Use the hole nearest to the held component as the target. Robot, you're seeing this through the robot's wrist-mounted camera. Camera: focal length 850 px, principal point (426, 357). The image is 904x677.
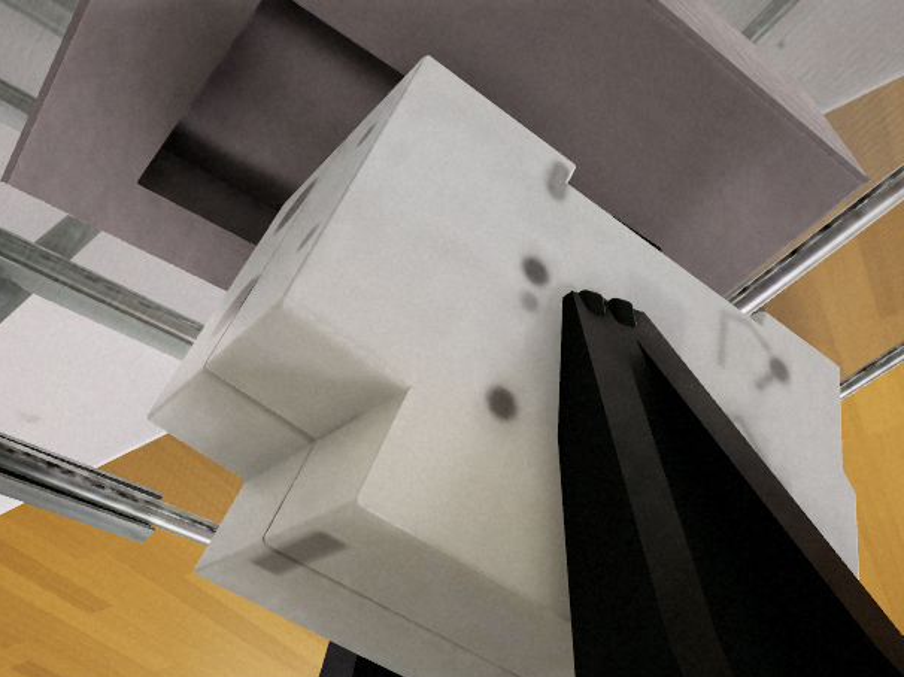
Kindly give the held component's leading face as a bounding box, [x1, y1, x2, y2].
[287, 42, 838, 438]

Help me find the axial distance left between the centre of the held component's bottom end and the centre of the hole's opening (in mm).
25 mm

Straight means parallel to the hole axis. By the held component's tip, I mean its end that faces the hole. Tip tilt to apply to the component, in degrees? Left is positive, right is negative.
+17°

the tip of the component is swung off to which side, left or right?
right

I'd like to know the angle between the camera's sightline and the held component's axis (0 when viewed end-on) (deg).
48°

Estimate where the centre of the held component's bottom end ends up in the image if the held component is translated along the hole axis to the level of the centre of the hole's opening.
(538, 179)

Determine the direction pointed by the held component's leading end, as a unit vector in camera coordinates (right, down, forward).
[0.25, -0.78, 0.57]

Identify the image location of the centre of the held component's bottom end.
(559, 281)

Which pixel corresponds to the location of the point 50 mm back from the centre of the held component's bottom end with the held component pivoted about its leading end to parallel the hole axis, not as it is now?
(633, 631)

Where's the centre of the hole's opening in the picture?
(410, 218)

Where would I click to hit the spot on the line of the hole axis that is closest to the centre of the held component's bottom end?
(411, 321)

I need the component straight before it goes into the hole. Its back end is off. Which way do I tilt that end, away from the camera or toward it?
Toward the camera.

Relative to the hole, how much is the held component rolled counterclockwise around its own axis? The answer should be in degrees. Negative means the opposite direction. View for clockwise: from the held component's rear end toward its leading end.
2

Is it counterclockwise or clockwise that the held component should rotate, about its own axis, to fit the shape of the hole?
Clockwise

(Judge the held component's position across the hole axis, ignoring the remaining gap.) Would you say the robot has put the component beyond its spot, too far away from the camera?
No

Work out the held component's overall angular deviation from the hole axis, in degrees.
18°
